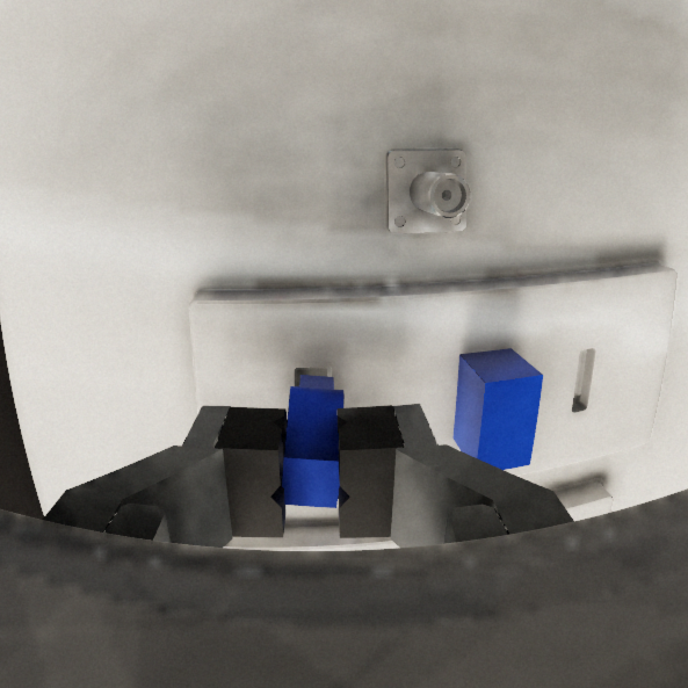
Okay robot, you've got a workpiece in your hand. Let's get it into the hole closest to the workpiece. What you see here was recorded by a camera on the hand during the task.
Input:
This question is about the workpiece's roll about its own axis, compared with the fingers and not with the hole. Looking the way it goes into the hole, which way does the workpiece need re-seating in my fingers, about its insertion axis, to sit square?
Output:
Counterclockwise
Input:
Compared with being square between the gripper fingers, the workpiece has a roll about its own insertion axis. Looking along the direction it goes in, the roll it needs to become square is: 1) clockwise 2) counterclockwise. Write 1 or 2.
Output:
2
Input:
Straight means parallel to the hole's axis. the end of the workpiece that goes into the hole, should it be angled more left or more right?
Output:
left
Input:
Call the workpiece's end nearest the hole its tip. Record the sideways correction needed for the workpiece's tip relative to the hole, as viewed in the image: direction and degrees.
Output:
Left, 4°
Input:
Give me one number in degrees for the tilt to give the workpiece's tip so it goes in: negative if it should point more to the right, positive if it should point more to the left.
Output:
+4°
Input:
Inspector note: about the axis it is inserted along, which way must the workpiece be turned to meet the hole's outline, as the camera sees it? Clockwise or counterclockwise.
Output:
counterclockwise
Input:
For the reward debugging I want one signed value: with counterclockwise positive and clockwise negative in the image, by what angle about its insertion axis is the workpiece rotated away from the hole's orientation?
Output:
-5°
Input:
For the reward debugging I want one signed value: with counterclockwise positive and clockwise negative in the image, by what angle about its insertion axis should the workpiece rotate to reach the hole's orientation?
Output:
5°
